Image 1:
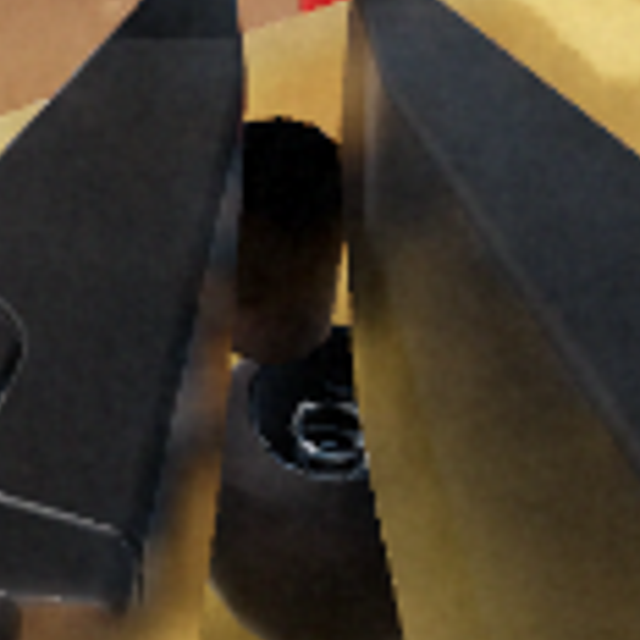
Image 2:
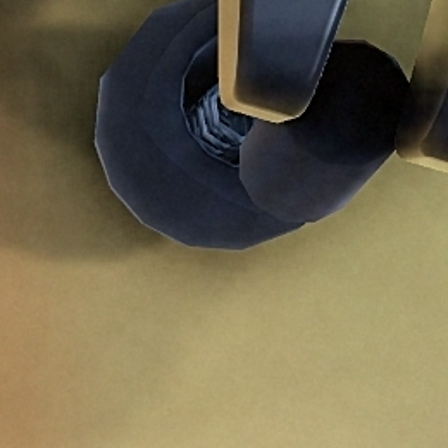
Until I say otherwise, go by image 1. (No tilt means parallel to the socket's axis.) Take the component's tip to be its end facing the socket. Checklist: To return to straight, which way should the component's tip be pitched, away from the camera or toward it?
The tip should be pitched 5° toward the camera.
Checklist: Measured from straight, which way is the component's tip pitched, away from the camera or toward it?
The tip is pitched 5° away from the camera.
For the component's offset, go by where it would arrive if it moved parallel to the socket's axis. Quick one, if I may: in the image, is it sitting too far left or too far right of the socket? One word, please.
left
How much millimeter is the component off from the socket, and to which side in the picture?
3.6 mm to the left
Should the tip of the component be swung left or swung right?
It should be swung right.
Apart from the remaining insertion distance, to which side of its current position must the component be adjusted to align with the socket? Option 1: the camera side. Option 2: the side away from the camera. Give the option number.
1
